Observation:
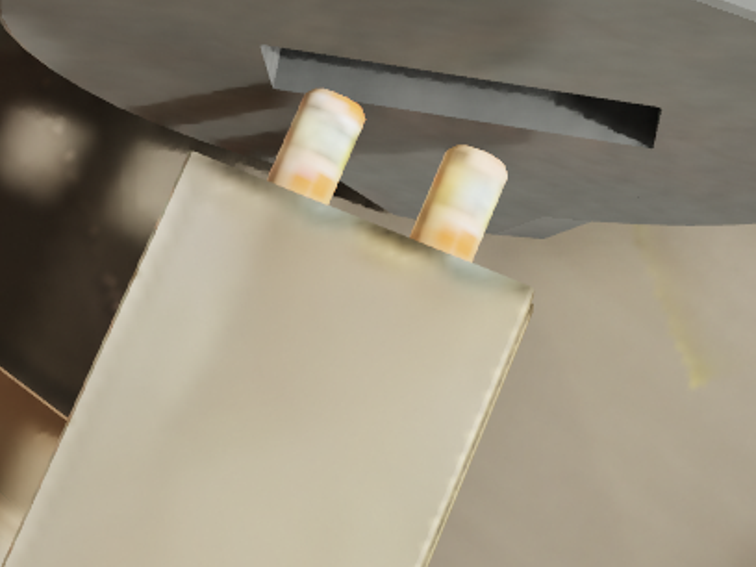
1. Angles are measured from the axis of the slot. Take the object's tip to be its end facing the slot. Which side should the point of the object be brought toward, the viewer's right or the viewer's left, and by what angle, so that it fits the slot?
The viewer's left, 12.9°
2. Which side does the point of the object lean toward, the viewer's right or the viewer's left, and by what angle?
The viewer's right, 12.9°
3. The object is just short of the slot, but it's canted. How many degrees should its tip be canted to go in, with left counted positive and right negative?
+12.9°
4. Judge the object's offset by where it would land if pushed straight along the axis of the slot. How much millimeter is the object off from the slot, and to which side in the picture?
5.9 mm to the left
